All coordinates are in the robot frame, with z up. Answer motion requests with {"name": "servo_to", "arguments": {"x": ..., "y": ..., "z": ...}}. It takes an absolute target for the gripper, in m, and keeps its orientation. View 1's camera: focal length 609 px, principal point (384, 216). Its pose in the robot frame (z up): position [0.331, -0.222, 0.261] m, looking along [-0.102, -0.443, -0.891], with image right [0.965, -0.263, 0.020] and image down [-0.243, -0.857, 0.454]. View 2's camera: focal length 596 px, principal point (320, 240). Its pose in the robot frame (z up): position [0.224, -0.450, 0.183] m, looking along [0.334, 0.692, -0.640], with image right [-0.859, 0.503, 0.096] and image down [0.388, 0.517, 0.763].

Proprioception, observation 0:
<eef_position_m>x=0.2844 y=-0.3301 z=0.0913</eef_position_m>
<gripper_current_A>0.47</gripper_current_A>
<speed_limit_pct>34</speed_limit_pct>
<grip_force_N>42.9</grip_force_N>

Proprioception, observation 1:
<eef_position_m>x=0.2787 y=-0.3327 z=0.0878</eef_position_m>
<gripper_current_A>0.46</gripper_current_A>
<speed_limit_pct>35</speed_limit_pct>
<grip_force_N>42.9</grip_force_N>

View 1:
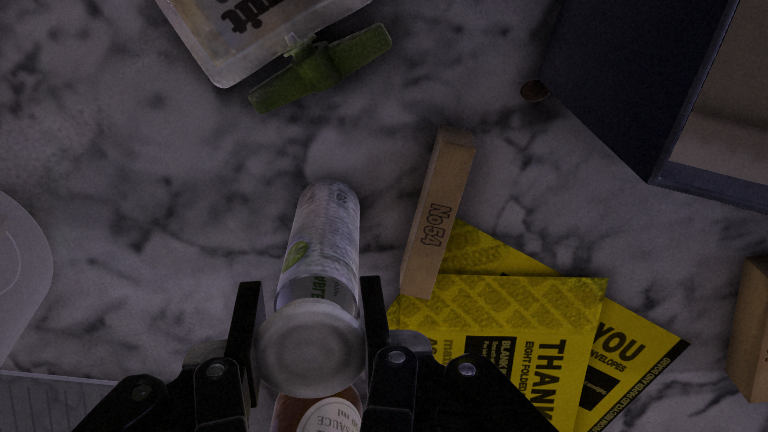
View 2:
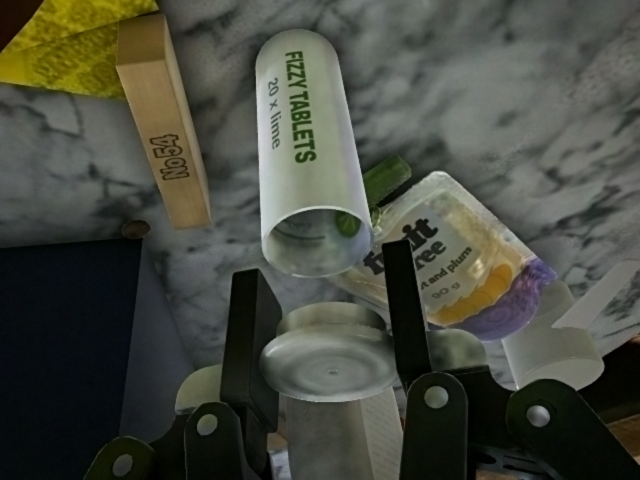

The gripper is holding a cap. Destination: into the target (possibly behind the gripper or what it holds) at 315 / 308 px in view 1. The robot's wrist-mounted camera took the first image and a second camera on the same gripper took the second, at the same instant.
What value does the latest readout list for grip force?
42.9 N
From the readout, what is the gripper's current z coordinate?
0.0878
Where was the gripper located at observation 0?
x=0.2844 y=-0.3301 z=0.0913
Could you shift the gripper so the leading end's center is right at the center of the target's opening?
{"name": "servo_to", "arguments": {"x": 0.2762, "y": -0.3392, "z": 0.0649}}
